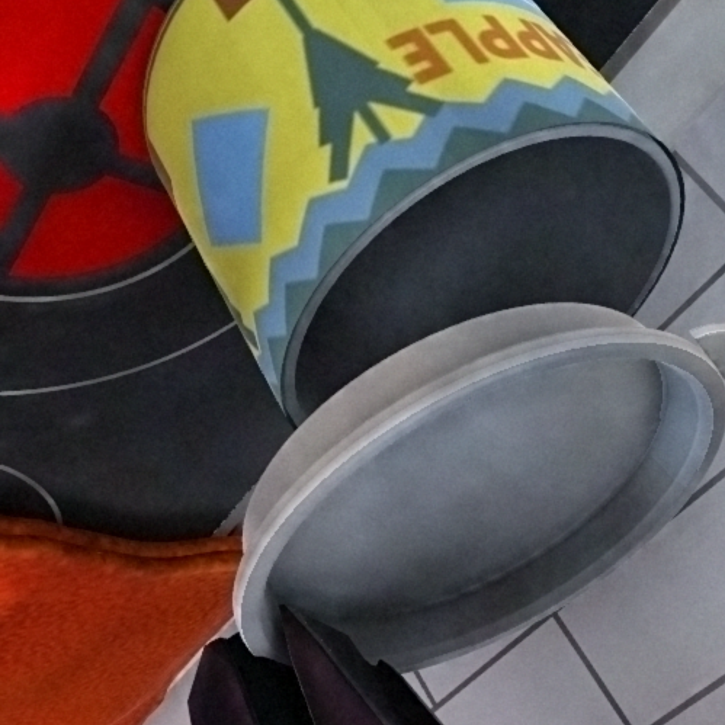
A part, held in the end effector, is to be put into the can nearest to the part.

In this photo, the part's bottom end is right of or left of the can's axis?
left

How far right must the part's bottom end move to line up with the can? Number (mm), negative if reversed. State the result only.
+15

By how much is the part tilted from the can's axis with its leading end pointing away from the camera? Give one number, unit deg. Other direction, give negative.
+6.7

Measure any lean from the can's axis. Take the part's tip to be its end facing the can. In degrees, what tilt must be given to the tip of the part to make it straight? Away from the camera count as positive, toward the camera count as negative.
-6.7°

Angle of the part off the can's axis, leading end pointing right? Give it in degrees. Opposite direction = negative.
+1.5

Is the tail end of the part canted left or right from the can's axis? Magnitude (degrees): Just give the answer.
1.5 degrees left

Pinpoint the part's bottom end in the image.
(466, 477)

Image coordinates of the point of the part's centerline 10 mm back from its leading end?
(501, 539)

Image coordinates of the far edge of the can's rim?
(534, 399)

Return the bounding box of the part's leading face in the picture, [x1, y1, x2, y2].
[242, 301, 664, 608]

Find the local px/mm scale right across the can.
7.2

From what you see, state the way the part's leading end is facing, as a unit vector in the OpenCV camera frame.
[-0.43, -0.74, 0.51]

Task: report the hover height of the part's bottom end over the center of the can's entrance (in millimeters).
19

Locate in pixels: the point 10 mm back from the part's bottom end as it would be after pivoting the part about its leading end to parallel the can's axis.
(505, 541)

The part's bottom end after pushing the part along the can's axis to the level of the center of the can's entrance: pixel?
(397, 366)
